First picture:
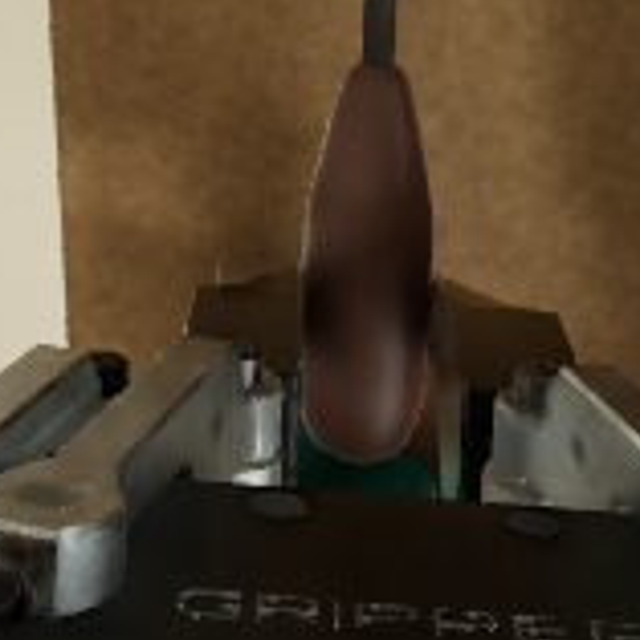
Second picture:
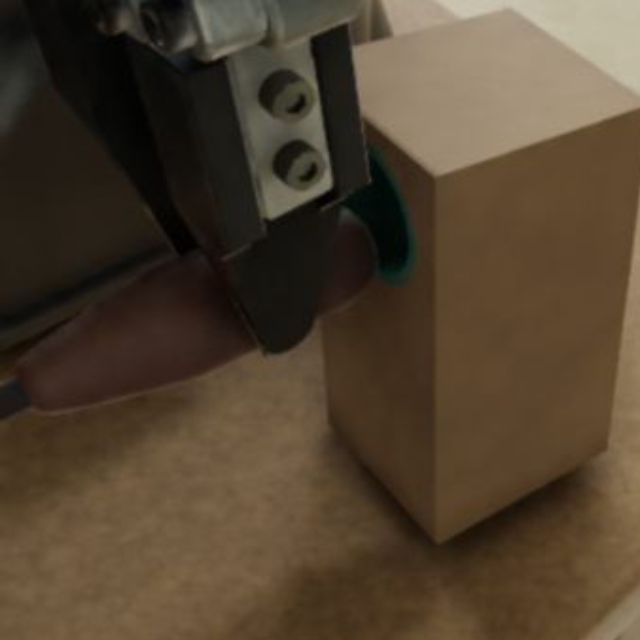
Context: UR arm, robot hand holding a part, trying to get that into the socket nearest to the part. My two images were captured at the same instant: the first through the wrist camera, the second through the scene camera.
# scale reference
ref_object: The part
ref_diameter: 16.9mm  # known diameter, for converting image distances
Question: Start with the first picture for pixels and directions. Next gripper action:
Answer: Swing the part's back end 5 degrees right, pivoting on its leading end. Move the part 6.1 mm closer to the camera. Then push it straight in.
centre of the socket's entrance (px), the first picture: (351, 479)
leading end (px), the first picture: (357, 444)
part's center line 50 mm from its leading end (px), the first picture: (377, 78)
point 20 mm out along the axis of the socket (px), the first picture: (372, 332)
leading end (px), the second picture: (359, 240)
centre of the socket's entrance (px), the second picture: (369, 210)
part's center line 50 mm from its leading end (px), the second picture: (37, 385)
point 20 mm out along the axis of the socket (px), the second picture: (247, 252)
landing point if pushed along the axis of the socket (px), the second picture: (367, 237)
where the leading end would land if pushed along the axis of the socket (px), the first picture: (356, 455)
